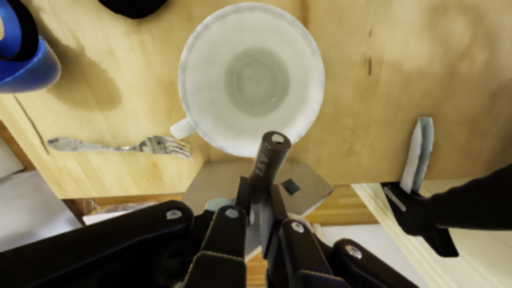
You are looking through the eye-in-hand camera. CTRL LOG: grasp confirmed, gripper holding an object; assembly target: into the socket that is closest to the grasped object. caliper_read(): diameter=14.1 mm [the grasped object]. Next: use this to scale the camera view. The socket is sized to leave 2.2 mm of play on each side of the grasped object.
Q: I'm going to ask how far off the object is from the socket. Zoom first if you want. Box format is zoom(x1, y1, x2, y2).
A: zoom(170, 120, 310, 260)
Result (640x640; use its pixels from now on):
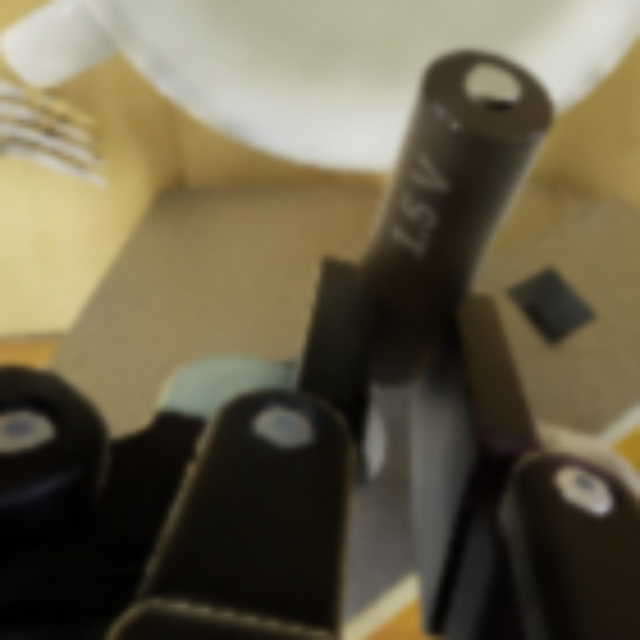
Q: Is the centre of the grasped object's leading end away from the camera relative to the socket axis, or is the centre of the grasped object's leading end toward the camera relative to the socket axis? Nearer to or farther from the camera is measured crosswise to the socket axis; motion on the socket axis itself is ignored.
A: away
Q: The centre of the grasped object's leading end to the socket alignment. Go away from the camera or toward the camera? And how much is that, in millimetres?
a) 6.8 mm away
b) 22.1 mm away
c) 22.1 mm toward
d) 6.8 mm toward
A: d
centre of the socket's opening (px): (325, 436)
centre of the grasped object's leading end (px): (385, 345)
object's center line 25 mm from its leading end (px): (429, 239)
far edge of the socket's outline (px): (344, 383)
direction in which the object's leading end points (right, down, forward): [-0.22, 0.72, 0.65]
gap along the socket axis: 18.4 mm
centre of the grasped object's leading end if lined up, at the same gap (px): (344, 376)
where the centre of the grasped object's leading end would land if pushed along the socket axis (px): (363, 405)
